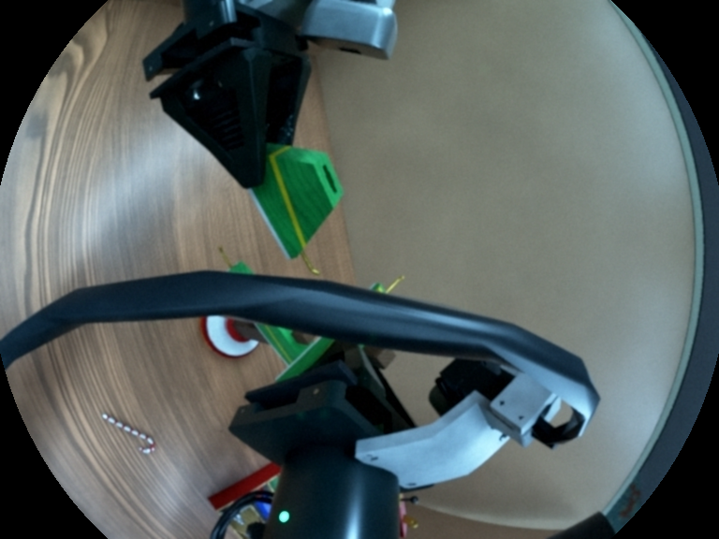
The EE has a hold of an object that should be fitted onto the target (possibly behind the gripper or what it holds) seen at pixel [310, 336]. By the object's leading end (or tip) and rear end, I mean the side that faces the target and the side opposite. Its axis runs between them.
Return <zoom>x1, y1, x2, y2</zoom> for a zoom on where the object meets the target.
<zoom>280, 280, 450, 450</zoom>
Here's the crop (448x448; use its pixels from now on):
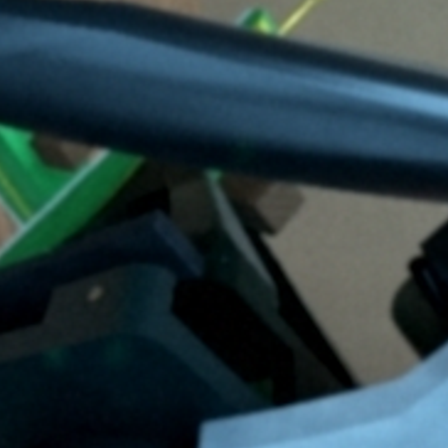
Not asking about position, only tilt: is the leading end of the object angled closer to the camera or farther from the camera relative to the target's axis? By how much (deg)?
farther, 17 degrees
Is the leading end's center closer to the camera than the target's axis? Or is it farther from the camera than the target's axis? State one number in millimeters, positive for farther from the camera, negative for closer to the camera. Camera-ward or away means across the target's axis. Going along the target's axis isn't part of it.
2.1
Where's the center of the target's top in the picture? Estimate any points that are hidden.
(79,148)
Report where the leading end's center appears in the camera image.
(150,156)
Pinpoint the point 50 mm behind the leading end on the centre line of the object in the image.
(235,187)
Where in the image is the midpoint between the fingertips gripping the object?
(198,182)
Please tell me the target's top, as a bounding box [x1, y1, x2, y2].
[60, 123, 97, 172]
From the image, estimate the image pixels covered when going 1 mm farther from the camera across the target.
2.0
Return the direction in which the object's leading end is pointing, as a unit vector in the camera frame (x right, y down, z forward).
[-0.55, 0.06, 0.84]
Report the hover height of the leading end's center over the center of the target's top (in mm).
34.5 mm
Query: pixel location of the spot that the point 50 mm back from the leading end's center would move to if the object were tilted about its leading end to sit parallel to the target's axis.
(274,169)
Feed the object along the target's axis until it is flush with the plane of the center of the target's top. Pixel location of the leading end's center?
(83,148)
